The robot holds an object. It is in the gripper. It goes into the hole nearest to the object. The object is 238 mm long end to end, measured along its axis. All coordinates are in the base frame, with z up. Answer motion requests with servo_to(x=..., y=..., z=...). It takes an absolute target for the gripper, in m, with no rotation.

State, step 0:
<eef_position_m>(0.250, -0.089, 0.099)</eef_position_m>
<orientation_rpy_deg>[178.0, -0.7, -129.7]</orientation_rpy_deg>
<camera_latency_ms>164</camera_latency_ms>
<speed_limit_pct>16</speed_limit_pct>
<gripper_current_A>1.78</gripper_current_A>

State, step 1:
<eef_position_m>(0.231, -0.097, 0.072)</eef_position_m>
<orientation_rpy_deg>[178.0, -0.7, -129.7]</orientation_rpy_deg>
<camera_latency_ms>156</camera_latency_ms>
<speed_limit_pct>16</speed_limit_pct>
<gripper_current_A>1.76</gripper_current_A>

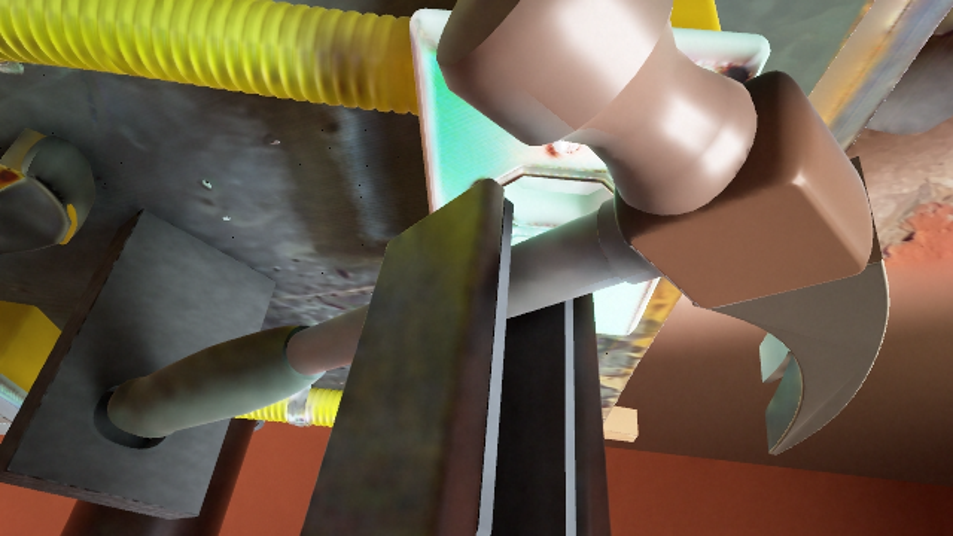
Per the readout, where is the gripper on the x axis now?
0.231

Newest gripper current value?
1.76 A

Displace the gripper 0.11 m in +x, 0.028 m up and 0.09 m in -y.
servo_to(x=0.341, y=-0.187, z=0.100)

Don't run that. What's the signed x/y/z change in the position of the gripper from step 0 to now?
(-0.019, -0.008, -0.027)
